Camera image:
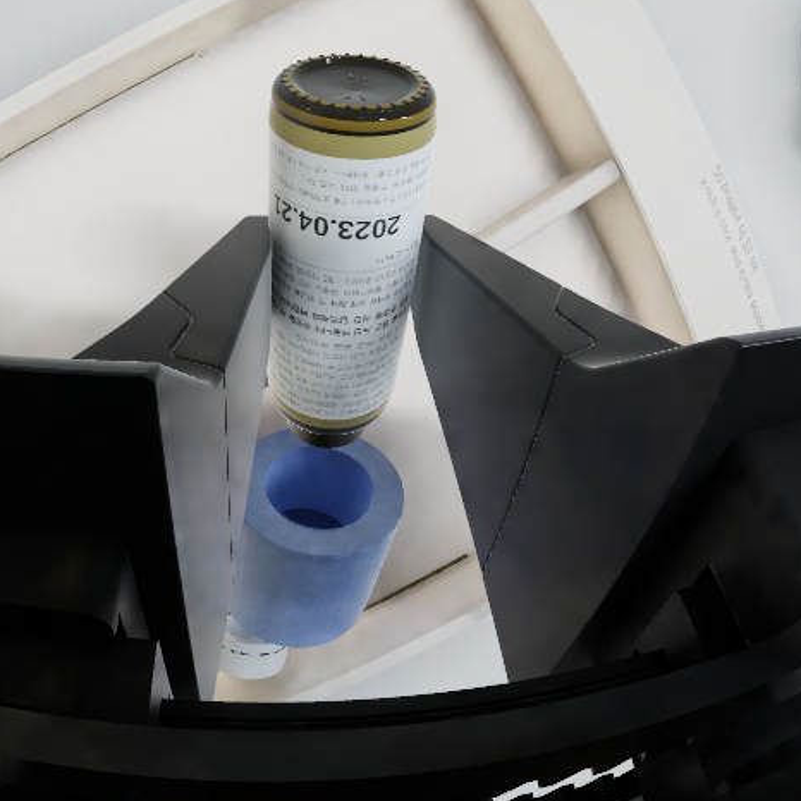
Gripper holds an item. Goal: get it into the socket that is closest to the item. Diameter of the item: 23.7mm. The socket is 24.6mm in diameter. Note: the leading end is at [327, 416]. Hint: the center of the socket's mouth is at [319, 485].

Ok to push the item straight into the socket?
Not yet. Swing the item's tail end 4 deg right and 7 deg farther from the camera, pivoting on its leading end. Move the item 1.6 mm right and 2.7 mm farther from the camera. Then push it straight in.
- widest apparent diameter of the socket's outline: 110 px
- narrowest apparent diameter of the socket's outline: 81 px
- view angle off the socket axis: 41 deg
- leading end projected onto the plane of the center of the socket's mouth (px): [310, 493]
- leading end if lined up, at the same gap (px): [337, 408]
